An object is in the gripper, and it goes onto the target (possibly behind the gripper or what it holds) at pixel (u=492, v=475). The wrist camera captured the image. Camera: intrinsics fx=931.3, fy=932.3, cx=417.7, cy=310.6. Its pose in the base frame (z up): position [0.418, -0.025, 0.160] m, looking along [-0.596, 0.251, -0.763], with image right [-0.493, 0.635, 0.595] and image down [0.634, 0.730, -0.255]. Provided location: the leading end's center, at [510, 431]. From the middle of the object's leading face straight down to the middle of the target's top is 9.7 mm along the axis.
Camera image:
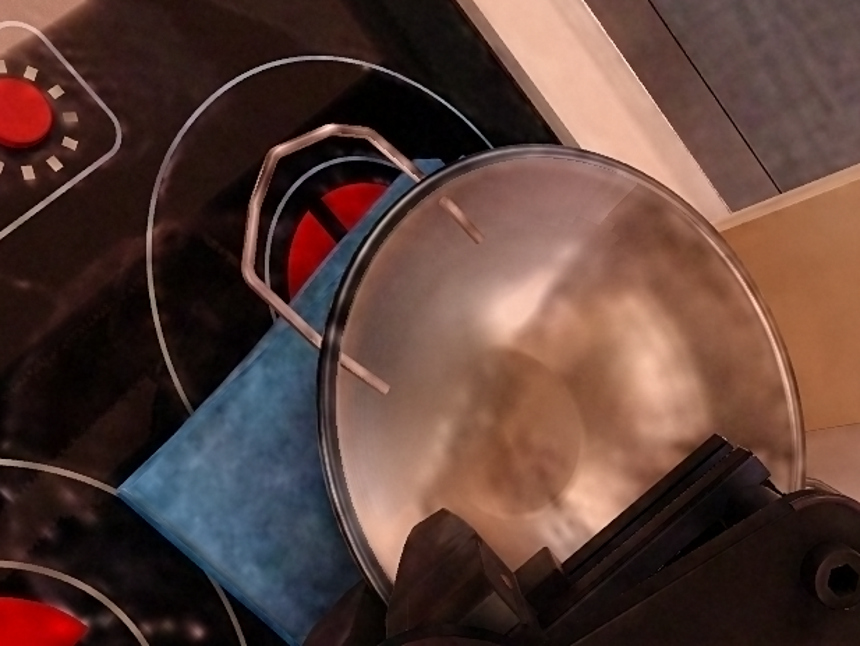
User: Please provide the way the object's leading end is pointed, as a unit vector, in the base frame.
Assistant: [-0.18, 0.13, -0.98]

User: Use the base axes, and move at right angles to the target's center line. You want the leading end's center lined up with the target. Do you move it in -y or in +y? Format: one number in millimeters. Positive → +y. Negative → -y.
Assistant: 7.4

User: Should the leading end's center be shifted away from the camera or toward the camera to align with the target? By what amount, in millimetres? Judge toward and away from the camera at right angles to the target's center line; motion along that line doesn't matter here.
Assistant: Away, 1.6 mm

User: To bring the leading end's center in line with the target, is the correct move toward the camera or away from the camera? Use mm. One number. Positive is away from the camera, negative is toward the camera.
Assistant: 1.6

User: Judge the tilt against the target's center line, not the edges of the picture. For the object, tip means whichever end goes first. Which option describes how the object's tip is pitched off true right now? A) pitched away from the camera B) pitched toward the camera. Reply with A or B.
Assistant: A

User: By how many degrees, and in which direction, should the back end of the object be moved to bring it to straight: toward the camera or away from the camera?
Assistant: 13°, away from the camera

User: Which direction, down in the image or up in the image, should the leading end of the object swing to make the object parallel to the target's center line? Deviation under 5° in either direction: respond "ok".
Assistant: ok
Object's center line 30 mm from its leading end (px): [596, 410]
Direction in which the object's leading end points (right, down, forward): [-0.41, 0.23, 0.88]
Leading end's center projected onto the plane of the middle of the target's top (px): [478, 438]
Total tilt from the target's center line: 13°
